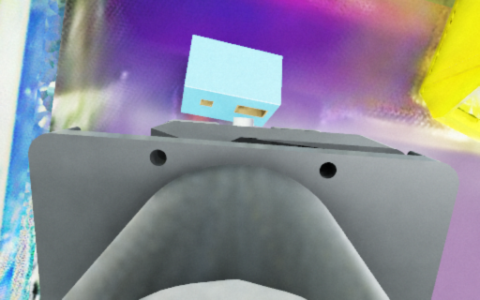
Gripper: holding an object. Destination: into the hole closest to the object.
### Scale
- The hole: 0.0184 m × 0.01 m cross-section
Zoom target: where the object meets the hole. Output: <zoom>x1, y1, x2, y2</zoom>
<zoom>190, 60, 290, 160</zoom>
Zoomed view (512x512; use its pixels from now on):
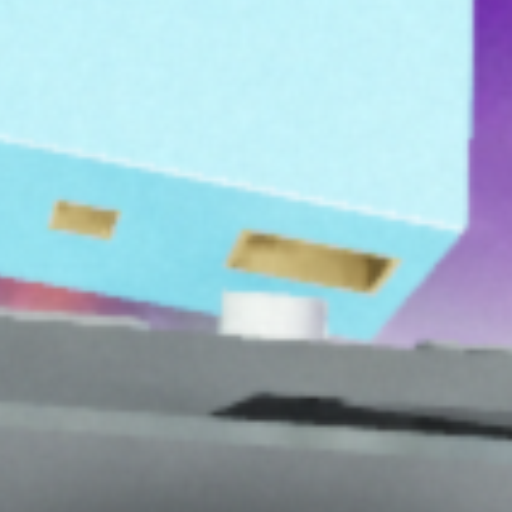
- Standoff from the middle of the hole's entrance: 6.9 mm
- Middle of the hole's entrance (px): [311, 263]

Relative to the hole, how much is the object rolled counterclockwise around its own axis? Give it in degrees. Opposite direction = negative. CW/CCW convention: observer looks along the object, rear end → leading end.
+12

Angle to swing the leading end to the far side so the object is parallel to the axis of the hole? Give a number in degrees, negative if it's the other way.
+4
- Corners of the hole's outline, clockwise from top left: [250, 232], [394, 259], [368, 292], [231, 266]
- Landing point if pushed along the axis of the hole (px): [278, 252]
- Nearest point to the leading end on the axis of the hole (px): [307, 312]

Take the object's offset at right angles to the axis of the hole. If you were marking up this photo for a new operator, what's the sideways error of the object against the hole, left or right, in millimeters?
Left, 4.2 mm

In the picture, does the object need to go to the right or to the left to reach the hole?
It needs to go to the right.
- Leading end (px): [274, 302]

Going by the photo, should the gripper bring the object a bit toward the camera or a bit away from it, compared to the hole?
A bit away from the camera, 2.3 mm.
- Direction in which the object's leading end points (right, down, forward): [0.07, -0.96, 0.27]
